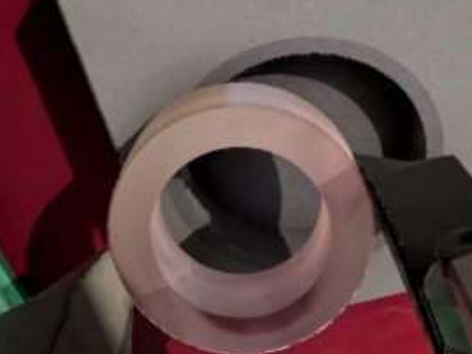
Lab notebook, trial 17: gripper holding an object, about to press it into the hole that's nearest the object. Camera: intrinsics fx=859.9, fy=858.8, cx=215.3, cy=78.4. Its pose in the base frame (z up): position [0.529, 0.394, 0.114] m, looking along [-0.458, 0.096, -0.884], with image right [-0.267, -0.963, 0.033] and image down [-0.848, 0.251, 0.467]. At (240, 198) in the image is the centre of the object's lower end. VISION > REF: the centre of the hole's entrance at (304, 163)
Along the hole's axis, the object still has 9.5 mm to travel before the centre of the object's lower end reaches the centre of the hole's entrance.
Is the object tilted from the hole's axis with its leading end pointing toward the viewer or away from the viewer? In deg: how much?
17° away
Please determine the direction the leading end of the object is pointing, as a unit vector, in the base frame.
[-0.29, 0.01, -0.96]
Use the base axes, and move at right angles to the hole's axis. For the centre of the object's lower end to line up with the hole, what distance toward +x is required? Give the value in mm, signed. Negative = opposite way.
-2.4
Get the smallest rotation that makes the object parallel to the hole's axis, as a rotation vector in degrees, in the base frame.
[-1, -17, 0]
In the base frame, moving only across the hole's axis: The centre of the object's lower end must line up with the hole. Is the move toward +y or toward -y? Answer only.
-y
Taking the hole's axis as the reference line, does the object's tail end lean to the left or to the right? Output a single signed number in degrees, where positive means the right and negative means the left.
-1
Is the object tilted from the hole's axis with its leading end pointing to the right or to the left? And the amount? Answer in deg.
1° right
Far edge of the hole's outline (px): (317, 257)
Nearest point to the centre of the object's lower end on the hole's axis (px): (310, 193)
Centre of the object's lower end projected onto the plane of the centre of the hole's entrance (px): (237, 168)
